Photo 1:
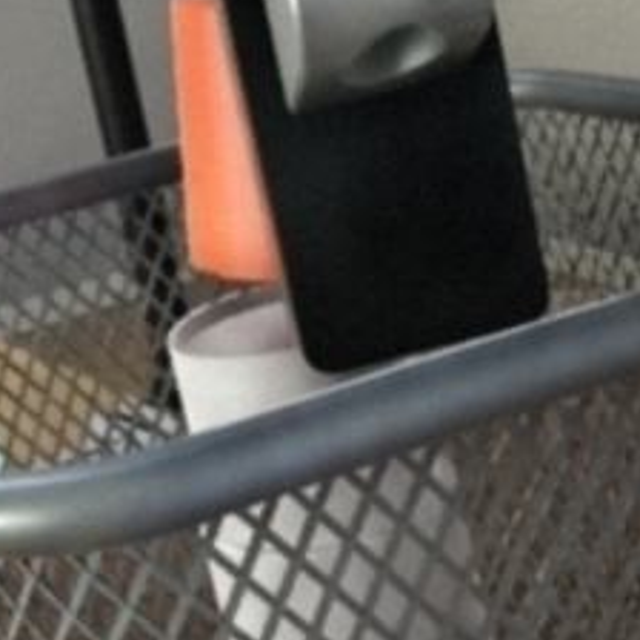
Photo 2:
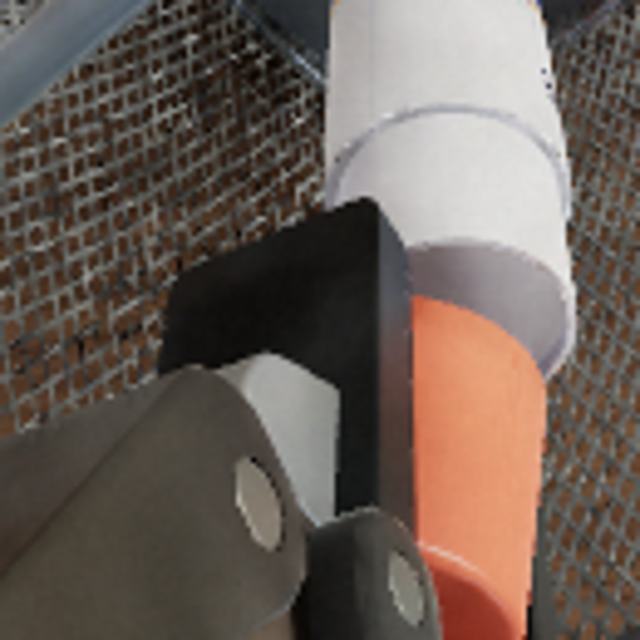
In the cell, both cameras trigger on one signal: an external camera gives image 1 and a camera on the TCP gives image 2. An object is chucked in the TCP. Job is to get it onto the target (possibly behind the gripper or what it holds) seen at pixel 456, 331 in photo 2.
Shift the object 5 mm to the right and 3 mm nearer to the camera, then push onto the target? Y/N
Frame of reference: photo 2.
No. Swing the object's rear end 8 deg to the right and 4 deg nearer to the camera, pivoting on its leading end. Then make that move, and slide it straight on.
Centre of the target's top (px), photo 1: (281, 313)
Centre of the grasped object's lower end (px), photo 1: (327, 249)
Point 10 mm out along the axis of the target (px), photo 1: (258, 215)
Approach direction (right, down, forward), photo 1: [0.25, 0.95, 0.19]
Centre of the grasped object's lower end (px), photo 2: (403, 390)
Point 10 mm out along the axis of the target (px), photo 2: (460, 408)
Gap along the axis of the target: 5 mm
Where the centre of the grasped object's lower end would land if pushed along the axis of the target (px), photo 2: (403, 353)
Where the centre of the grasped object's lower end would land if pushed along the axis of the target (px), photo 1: (337, 297)
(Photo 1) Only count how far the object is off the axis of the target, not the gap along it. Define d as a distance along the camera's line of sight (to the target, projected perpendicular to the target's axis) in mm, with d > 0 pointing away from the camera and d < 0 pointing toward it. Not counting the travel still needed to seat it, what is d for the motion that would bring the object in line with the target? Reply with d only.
-1
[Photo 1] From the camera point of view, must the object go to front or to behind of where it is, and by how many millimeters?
To front, 1 mm
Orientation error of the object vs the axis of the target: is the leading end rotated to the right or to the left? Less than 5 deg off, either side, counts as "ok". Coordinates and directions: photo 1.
Left
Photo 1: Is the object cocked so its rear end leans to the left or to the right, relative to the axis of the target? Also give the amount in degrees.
Right, 9 deg
